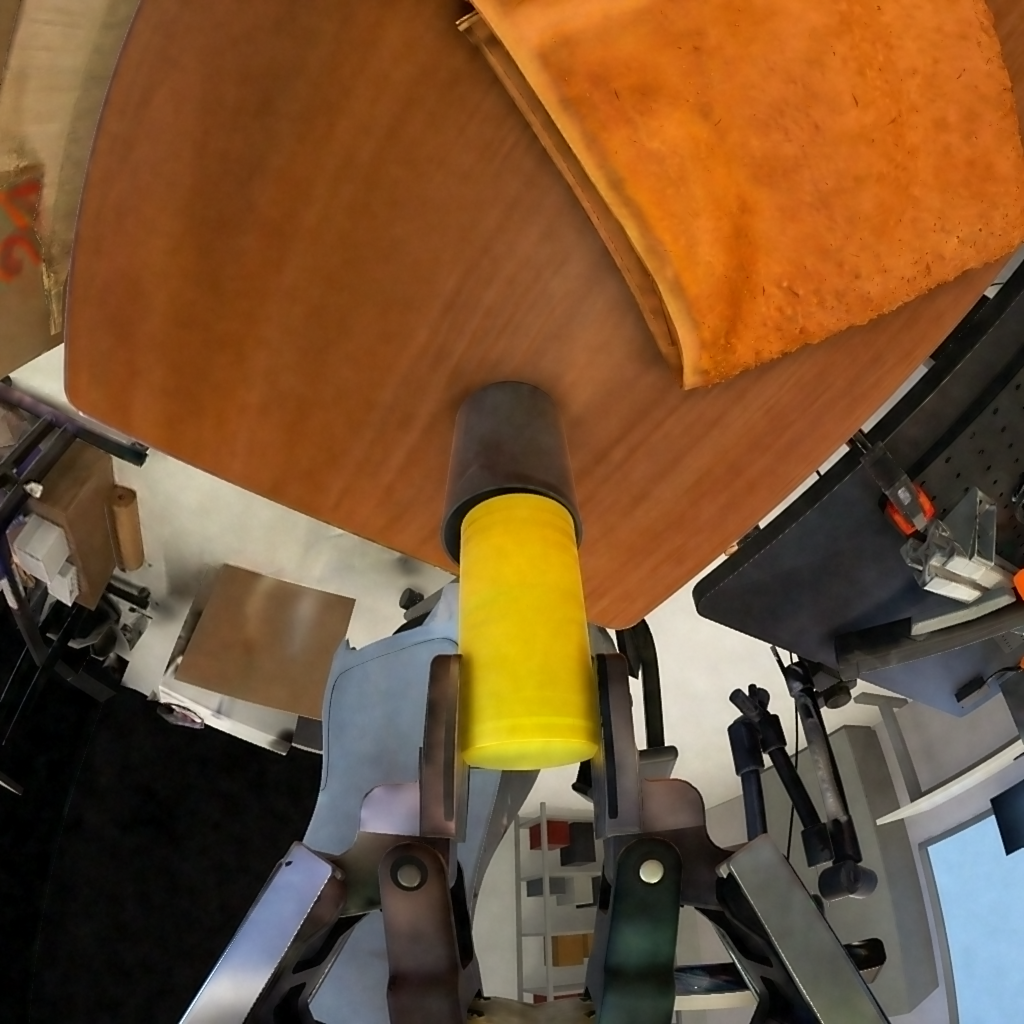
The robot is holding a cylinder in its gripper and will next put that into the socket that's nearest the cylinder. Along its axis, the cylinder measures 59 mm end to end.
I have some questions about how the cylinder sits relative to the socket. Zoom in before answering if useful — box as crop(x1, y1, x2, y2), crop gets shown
crop(230, 210, 850, 830)
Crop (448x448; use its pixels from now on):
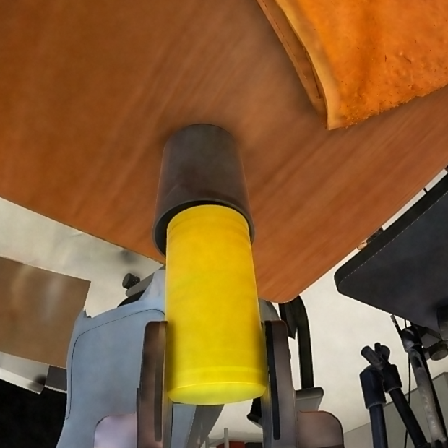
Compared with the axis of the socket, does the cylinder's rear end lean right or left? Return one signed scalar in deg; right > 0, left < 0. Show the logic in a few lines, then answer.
Leading end at (207, 231)
50 mm back along its center line: (214, 365)
If it were straight, that would be at (211, 357)
The difference has a component of 3.3 px right
At about 3.49 px/mm, that's 3.3 / 3.49 = 0.9 mm
Its rear end leans asin(0.9 / 50) = 1° that way, so its leading end points left
Answer: 1
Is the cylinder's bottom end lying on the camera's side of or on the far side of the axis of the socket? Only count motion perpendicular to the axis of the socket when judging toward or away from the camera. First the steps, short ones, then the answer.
Leading end at (207, 231), socket at (203, 237)
Gap along the axis ≈ 14.3 mm
Pushed straight in, it lands at (206, 205)
Its miss has a component of 32.1 px towards the camera
Scale that way ≈ 1.77 px/mm
Offset = 32.1 / 1.77 = 18.1 mm
Answer: Camera's side
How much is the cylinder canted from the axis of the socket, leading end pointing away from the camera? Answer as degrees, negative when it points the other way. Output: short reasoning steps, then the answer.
Leading end at (207, 231)
50 mm back along its center line: (214, 365)
If it were straight, that would be at (211, 357)
The difference has a component of 9.5 px away from the camera
At about 1.43 px/mm, that's 9.5 / 1.43 = 6.6 mm
Its rear end leans asin(6.6 / 50) = 8° that way, so its leading end points towards the camera
Answer: -8
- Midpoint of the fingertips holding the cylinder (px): (215, 333)
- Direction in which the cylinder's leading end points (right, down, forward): [-0.04, -0.77, 0.63]
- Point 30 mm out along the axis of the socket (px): (204, 295)
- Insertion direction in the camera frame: [-0.02, -0.68, 0.73]
